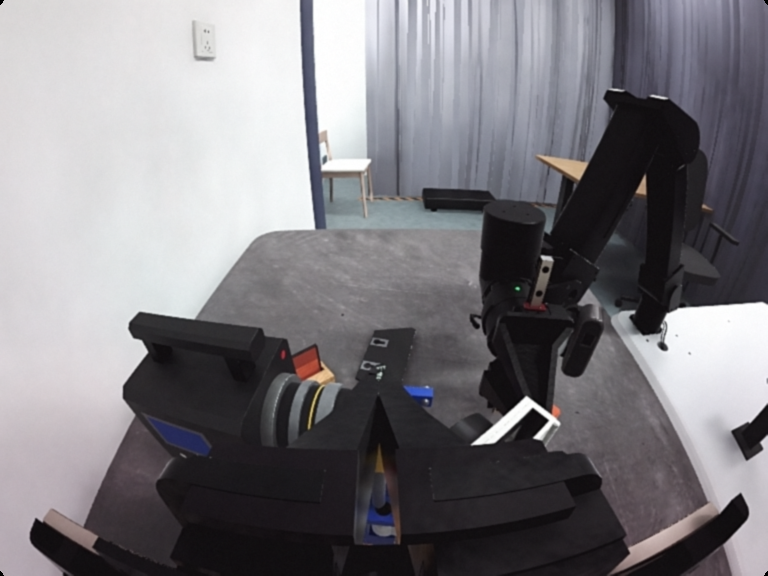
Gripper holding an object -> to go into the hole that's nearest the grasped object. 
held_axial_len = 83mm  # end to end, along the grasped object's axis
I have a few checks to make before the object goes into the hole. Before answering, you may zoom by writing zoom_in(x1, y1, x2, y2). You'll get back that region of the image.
zoom_in(330, 460, 430, 560)
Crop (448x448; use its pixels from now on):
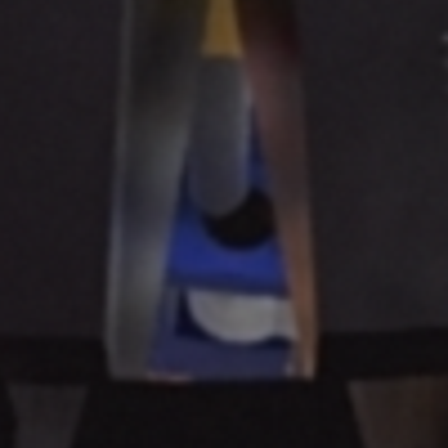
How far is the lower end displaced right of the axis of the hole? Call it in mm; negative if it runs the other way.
-2.5
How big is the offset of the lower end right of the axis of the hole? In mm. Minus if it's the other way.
-2.5
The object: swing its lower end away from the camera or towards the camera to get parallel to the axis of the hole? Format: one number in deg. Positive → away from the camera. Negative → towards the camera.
+6
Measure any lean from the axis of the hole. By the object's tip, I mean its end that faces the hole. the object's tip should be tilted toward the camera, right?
no
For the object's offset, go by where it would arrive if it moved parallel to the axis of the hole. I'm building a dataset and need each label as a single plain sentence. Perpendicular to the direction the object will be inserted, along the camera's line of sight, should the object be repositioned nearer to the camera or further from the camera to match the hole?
It should be repositioned nearer to the camera.
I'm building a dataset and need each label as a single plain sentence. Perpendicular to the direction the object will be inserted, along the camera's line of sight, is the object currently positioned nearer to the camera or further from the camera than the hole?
It is positioned further from the camera.
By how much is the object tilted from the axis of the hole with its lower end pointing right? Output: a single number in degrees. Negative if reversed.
-1
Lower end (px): (218, 203)
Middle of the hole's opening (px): (240, 217)
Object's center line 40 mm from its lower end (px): (215, 51)
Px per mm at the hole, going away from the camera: 7.3
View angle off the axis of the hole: 18°
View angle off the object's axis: 24°
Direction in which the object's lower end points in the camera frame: [-0.01, 0.88, 0.47]
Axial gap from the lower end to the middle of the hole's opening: 0.9 mm
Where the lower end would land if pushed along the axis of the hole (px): (218, 205)
